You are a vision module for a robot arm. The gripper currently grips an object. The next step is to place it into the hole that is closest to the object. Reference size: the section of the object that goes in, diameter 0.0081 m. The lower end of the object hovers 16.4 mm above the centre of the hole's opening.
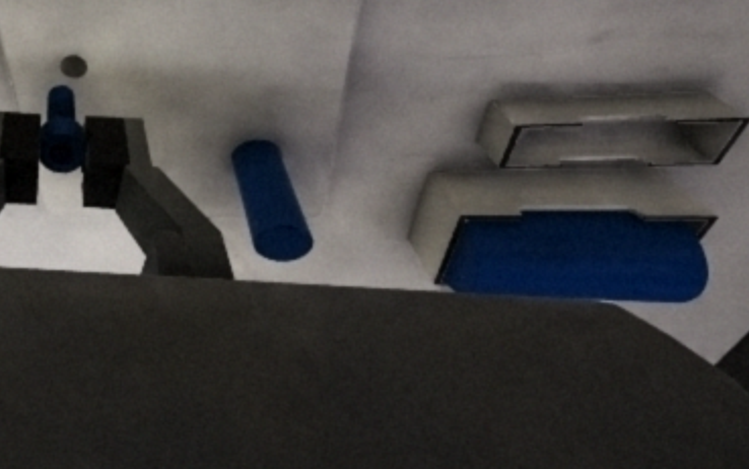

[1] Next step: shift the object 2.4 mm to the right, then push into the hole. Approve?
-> Not yet. Swing the object's rear end 6° to the left and 7° away from the viewer, pivoting on its leading end. Then make that move, and push it straight in.
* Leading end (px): (60, 96)
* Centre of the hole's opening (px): (73, 67)
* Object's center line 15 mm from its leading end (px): (61, 124)
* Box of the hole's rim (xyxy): [60, 55, 86, 78]
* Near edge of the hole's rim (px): (75, 55)
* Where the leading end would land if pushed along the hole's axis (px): (66, 67)
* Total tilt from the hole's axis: 9°
